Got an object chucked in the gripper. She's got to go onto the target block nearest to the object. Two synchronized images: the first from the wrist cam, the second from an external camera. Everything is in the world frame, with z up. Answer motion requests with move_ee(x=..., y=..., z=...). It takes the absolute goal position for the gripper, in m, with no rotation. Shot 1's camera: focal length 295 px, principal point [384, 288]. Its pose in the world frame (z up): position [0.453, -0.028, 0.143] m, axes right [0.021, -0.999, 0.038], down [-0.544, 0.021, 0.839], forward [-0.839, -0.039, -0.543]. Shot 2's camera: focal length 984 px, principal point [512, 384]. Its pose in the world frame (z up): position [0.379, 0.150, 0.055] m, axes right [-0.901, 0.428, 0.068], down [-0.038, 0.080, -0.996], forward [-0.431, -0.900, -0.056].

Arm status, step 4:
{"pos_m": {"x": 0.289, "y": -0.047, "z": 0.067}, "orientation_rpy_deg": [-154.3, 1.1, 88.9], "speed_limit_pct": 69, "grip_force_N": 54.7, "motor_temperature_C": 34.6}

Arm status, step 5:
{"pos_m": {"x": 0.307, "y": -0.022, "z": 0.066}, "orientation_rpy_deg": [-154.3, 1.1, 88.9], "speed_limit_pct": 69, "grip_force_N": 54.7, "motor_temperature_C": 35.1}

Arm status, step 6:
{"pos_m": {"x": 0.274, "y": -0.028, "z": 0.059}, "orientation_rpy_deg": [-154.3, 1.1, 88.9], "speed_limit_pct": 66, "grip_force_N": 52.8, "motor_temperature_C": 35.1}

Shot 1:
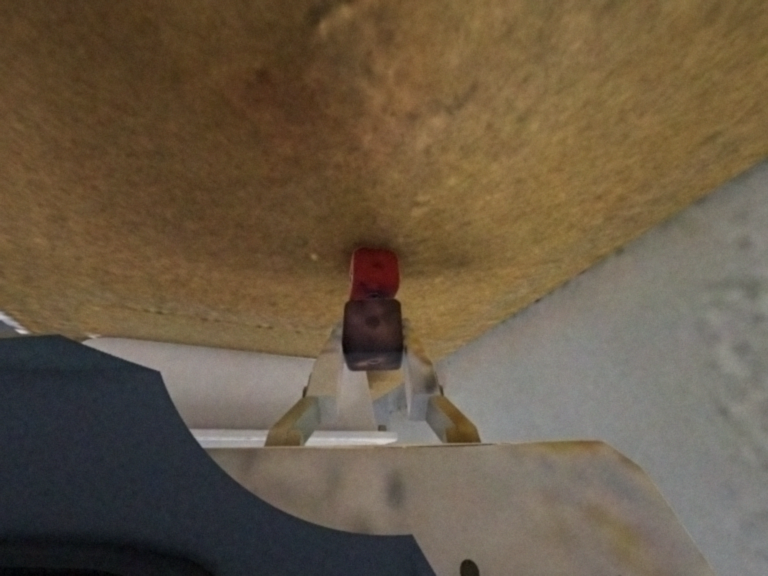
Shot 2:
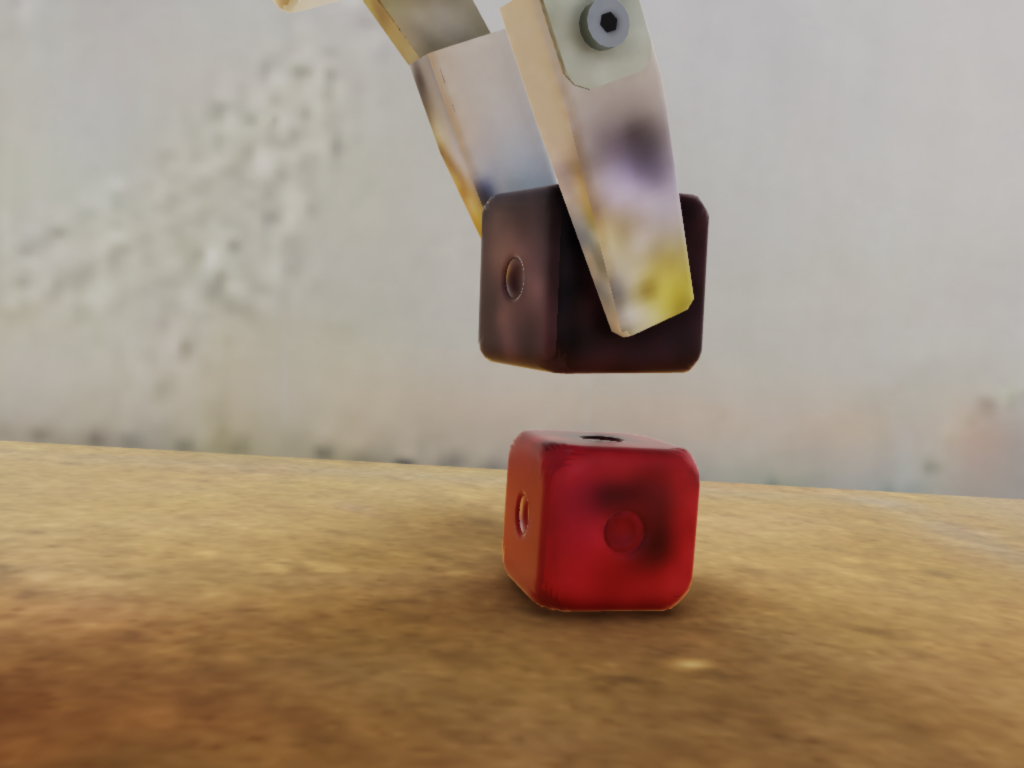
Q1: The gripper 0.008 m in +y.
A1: move_ee(x=0.274, y=-0.020, z=0.059)
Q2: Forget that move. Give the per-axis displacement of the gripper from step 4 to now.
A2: {"x": -0.015, "y": 0.019, "z": -0.008}
